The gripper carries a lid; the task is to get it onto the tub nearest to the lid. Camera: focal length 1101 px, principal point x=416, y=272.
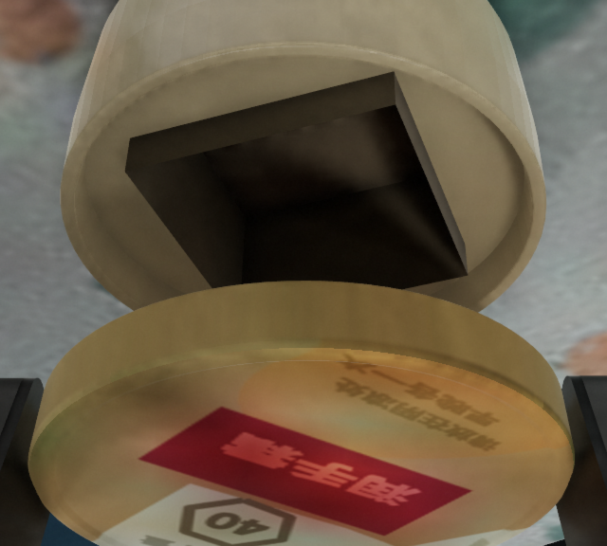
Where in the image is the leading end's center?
x=308, y=426
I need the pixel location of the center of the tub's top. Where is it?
x=308, y=228
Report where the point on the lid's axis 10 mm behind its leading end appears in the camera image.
x=307, y=490
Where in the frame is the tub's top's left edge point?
x=59, y=224
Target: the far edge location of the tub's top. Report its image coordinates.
x=306, y=361
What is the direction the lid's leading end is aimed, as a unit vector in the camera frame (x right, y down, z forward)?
[-0.05, -0.81, 0.58]
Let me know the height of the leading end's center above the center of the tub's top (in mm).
20.8
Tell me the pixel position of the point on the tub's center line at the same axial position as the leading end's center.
x=306, y=350
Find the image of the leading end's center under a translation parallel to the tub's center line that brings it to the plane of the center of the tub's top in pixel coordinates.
x=309, y=310
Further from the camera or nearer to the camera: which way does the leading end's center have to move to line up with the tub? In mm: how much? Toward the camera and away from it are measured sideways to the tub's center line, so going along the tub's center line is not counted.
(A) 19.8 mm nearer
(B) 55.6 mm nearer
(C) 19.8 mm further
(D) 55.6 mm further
A
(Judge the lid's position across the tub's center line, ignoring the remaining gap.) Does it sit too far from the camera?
Yes.
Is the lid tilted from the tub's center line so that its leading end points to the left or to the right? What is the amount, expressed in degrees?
0 degrees
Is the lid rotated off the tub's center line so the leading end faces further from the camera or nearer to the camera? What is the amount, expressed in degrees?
2 degrees nearer
